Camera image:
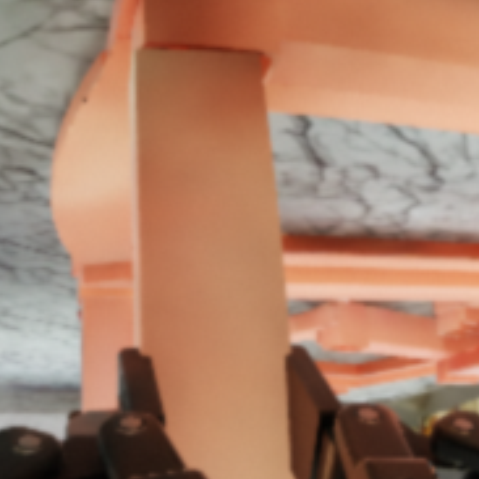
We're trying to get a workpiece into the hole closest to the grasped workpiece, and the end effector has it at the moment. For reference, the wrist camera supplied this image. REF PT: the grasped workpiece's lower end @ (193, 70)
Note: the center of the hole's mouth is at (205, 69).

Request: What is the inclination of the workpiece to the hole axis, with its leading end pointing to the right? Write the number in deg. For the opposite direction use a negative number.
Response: -0.4

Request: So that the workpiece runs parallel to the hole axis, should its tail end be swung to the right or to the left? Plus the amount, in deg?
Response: Left, 0.4 degrees

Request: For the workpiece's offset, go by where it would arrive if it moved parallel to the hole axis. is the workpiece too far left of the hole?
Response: yes

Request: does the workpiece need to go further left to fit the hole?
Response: no

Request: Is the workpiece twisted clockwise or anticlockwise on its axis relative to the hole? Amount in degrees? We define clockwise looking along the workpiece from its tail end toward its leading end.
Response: Anticlockwise, 3.8 degrees

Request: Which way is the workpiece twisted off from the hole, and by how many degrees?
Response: Counterclockwise, 3.8°

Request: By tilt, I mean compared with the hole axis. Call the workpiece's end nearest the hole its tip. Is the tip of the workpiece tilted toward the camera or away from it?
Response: away

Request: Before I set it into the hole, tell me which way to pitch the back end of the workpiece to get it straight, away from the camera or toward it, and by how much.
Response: Away from the camera by 1.9°

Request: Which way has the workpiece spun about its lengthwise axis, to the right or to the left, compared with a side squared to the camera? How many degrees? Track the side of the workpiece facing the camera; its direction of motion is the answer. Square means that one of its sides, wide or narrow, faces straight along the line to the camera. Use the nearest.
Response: Right, 10.4 degrees

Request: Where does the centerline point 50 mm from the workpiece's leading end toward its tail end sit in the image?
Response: (204, 230)

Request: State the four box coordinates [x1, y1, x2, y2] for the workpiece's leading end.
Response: [128, 48, 261, 91]

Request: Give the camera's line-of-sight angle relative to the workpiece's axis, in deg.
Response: 55.1 degrees

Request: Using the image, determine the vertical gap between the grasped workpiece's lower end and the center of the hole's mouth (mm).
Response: 1.0 mm

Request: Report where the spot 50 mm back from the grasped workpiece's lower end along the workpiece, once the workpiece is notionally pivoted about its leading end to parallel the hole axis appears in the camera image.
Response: (203, 233)
